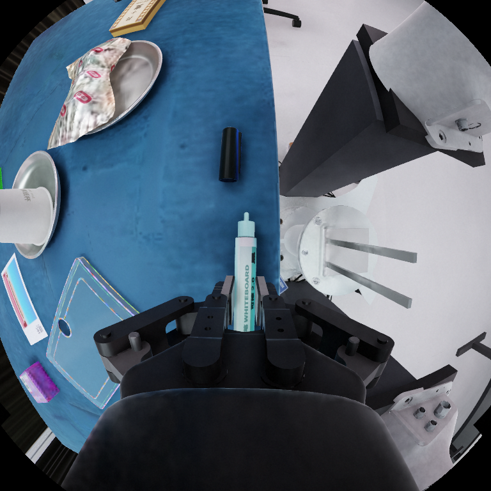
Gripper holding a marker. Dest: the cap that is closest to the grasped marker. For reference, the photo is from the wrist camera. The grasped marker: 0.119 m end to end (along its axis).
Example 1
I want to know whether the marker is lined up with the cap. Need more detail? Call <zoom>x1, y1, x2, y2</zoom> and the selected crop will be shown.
<zoom>150, 130, 290, 270</zoom>
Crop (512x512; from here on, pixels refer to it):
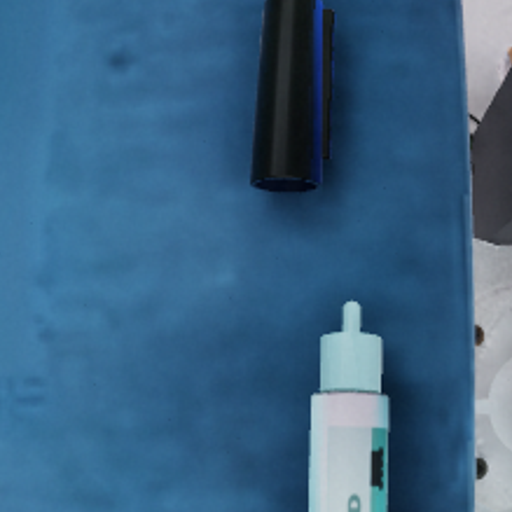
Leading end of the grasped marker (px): (352, 301)
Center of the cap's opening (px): (286, 185)
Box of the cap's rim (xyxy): [255, 178, 317, 192]
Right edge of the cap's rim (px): (317, 186)
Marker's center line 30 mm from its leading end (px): (349, 445)
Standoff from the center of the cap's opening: 26.4 mm
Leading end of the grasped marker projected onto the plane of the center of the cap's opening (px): (354, 177)
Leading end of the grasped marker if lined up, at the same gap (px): (282, 302)

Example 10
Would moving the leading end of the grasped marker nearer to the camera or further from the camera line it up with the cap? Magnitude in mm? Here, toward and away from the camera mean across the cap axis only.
Can't tell exactly from this view: somewhere between 0.0 mm and 11.0 mm further. I'd look again from closer, or from another side.

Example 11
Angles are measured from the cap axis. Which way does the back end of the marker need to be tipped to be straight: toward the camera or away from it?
The back end needs to be tipped away from the camera.

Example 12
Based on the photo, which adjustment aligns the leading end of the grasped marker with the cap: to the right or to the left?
Left
